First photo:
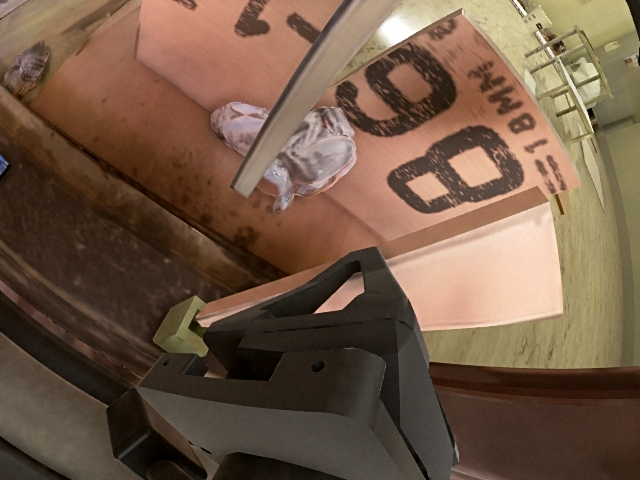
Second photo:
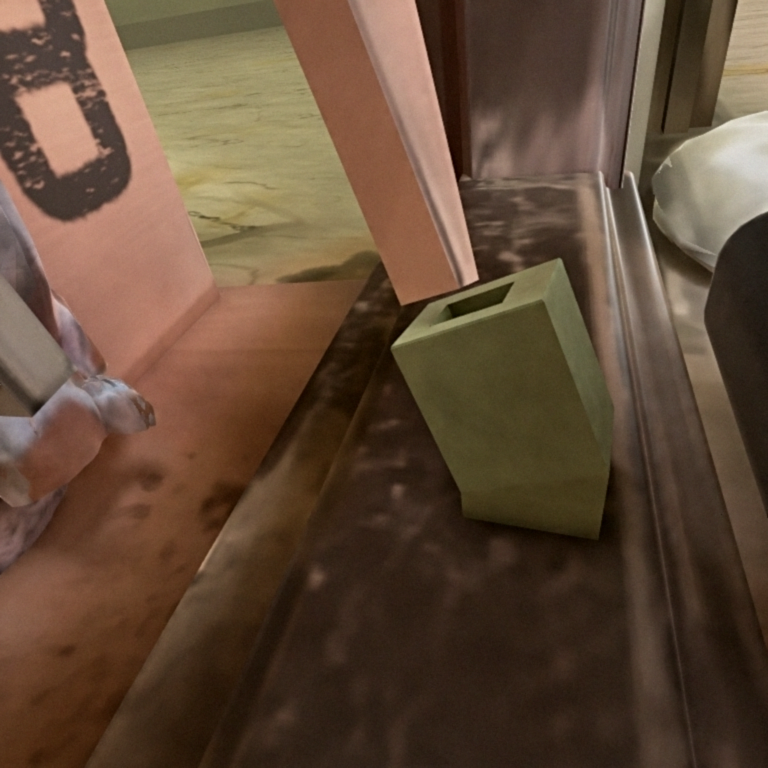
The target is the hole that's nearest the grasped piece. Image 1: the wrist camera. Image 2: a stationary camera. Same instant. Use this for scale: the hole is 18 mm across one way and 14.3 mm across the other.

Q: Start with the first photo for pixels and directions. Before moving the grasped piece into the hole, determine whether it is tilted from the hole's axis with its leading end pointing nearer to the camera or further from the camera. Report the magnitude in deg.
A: nearer, 4 deg
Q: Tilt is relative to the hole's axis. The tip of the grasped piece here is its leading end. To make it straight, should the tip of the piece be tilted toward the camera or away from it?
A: The tip should be tilted 4° away from the camera.
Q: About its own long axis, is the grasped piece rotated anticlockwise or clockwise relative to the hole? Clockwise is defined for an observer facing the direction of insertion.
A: clockwise
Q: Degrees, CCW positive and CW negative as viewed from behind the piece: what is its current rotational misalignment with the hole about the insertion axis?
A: -14°
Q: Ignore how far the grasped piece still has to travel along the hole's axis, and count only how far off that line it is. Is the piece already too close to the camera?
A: No
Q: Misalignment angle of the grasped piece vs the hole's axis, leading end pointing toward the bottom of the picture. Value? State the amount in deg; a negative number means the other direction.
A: -10
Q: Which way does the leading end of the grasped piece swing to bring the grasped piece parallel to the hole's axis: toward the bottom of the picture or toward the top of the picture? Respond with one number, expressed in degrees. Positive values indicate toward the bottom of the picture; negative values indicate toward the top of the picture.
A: 10
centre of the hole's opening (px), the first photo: [200, 323]
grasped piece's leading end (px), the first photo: [204, 314]
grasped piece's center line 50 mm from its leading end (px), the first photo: [254, 308]
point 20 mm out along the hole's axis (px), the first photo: [214, 318]
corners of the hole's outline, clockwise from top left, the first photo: [197, 308], [212, 319], [203, 339], [187, 328]
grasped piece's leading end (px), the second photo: [438, 293]
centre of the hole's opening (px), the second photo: [472, 303]
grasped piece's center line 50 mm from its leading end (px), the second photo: [367, 68]
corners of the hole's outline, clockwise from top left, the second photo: [447, 304], [515, 281], [502, 303], [429, 326]
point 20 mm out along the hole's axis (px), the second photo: [437, 222]
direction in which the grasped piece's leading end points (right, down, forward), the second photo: [0.32, 0.93, 0.18]
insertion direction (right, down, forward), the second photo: [0.43, 0.85, 0.31]
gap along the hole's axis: 5.5 mm
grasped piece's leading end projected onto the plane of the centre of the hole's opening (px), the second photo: [448, 314]
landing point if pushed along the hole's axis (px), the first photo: [201, 316]
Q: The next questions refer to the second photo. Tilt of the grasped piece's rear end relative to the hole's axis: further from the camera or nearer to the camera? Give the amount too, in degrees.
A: further, 9 deg
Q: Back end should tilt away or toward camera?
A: toward
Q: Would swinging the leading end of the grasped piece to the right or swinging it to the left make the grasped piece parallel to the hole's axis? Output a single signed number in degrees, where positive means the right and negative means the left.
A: 6
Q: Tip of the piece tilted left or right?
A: Left
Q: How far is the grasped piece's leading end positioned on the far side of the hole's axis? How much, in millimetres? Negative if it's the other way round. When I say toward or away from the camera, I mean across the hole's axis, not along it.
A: 0.4
